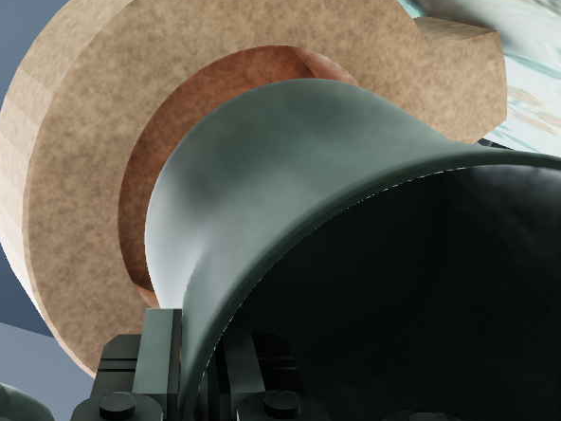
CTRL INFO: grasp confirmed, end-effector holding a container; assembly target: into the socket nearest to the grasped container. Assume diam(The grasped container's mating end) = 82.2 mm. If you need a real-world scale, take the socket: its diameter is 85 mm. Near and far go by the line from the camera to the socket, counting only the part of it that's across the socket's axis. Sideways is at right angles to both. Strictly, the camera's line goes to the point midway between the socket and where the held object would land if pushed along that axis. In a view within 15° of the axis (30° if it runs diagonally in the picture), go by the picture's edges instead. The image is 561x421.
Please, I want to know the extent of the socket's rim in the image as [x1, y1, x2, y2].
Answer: [117, 45, 383, 336]
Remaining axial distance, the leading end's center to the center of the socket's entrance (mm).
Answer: 13.9 mm
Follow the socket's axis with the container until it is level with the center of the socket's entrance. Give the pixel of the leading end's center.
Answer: [270, 212]
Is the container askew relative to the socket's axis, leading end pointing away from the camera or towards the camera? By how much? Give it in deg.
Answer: away, 16°
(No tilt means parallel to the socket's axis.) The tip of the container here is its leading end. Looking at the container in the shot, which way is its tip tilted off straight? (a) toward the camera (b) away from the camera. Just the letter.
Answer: b
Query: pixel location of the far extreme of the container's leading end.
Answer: [407, 307]
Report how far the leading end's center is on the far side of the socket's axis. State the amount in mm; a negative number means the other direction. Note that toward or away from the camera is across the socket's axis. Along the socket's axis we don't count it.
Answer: 5.5
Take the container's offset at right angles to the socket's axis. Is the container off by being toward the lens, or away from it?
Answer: Away from the lens, 5.5 mm.
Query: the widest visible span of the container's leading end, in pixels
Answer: 307 px
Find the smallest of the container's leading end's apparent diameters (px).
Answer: 279 px
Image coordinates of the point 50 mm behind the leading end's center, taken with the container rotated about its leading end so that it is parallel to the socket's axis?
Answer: [424, 313]
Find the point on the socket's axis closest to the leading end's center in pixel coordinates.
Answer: [288, 215]
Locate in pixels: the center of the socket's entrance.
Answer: [261, 198]
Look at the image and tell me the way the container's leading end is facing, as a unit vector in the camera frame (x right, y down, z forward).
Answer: [-0.15, -0.27, 0.95]
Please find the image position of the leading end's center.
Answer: [297, 230]
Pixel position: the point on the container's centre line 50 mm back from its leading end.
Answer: [362, 309]
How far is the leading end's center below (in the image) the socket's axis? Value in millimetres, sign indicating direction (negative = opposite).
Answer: 1.9
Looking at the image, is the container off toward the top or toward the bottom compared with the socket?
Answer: It's off toward the bottom of the image.
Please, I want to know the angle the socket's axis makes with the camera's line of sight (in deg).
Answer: 37°
